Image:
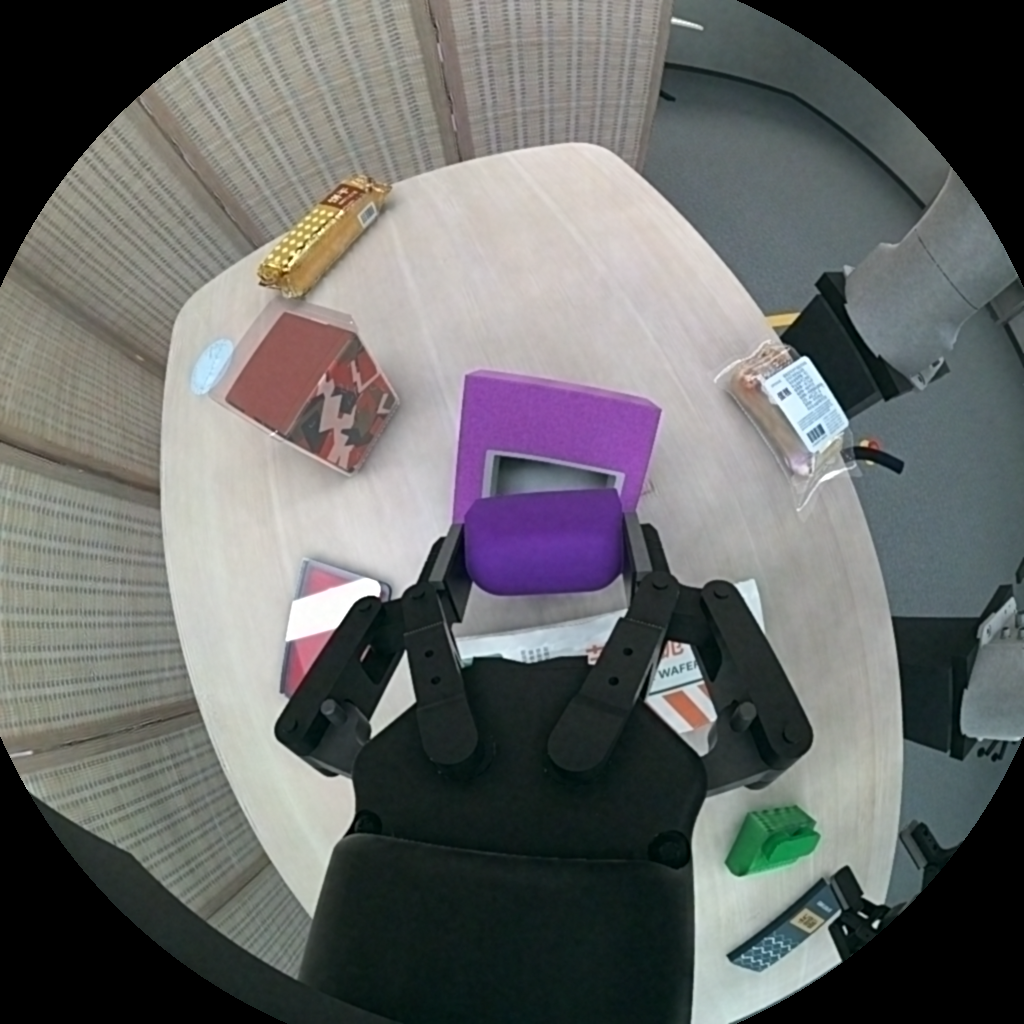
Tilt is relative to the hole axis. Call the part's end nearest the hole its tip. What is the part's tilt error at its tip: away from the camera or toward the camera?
The tip is off by 2° away from the camera.
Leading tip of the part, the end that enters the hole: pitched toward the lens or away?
Away
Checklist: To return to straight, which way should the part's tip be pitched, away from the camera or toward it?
The tip should be pitched 2° toward the camera.
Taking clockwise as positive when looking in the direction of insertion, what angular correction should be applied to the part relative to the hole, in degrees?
15°
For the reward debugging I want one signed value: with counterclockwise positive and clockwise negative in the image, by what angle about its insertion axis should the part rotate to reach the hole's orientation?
-15°
